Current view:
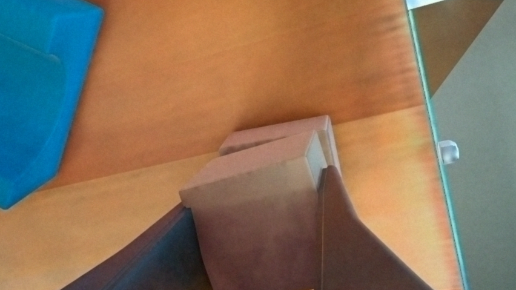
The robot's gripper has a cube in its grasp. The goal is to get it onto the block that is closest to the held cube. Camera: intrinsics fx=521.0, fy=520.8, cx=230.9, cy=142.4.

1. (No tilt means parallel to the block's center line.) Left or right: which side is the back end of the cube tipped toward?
Left
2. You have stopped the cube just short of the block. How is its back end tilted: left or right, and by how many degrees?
Left, 2°
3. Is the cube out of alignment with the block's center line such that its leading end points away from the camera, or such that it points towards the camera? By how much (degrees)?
5 degrees away
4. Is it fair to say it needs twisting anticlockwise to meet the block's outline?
No
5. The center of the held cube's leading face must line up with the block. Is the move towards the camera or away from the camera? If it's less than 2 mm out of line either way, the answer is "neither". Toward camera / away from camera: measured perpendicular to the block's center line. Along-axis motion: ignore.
neither
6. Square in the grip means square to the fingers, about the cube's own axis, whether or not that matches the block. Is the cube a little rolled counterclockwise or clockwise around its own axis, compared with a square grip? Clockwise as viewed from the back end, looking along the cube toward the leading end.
Counterclockwise
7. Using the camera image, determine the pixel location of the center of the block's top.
(282, 188)
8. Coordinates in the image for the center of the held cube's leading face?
(278, 194)
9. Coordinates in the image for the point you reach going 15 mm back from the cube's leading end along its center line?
(270, 213)
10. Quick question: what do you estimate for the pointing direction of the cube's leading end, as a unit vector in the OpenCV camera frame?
[0.22, -0.21, 0.95]
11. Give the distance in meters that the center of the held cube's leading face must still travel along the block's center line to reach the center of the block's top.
0.004 m
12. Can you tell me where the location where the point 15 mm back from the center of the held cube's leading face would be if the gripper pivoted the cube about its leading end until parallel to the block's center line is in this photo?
(271, 219)
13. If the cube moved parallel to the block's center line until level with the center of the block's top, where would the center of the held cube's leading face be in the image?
(280, 189)
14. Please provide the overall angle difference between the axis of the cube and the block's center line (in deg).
6
